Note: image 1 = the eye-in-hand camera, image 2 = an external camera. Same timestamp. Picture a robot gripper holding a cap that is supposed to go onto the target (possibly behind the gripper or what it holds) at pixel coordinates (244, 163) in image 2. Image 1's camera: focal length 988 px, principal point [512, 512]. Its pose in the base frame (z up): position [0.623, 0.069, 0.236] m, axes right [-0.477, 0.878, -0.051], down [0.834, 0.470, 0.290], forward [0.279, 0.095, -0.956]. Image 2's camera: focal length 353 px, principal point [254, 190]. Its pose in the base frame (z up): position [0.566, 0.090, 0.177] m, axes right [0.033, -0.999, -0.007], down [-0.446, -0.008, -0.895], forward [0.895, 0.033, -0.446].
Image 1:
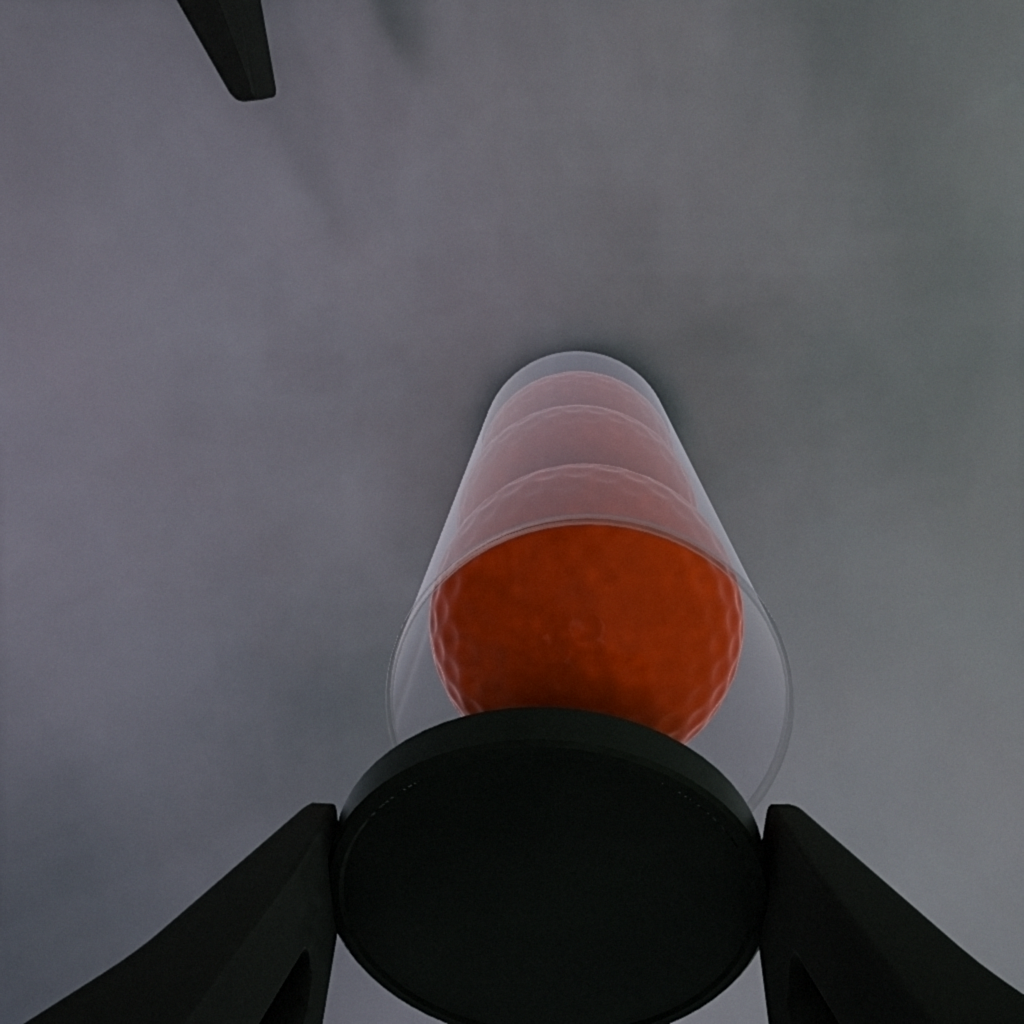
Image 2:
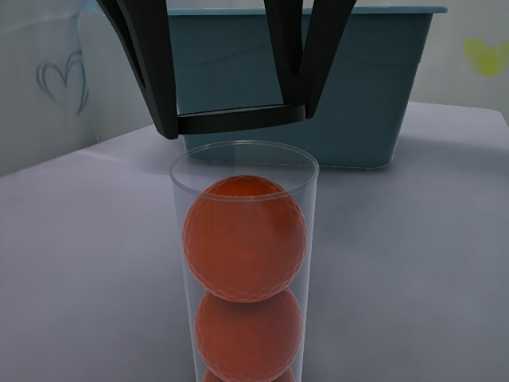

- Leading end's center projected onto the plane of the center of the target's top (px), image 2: [236, 146]
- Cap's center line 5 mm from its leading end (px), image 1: [545, 910]
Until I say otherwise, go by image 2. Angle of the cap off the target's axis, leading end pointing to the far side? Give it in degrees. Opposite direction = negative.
-12
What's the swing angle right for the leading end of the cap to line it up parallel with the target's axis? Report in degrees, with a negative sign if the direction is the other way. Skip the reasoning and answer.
-5
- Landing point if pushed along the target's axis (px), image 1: [547, 830]
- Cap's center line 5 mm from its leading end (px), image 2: [234, 110]
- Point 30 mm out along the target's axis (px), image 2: [242, 61]
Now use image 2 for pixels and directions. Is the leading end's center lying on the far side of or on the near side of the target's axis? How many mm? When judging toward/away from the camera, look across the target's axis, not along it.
Far side, 16.0 mm
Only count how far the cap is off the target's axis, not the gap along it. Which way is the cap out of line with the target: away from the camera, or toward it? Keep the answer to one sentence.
It is out of line away from the camera.
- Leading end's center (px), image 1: [546, 872]
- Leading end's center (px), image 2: [236, 125]
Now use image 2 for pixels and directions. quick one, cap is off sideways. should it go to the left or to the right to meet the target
to the right
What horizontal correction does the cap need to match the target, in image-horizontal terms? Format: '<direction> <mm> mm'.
right 2.4 mm
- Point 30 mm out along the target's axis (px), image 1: [595, 885]
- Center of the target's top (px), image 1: [587, 712]
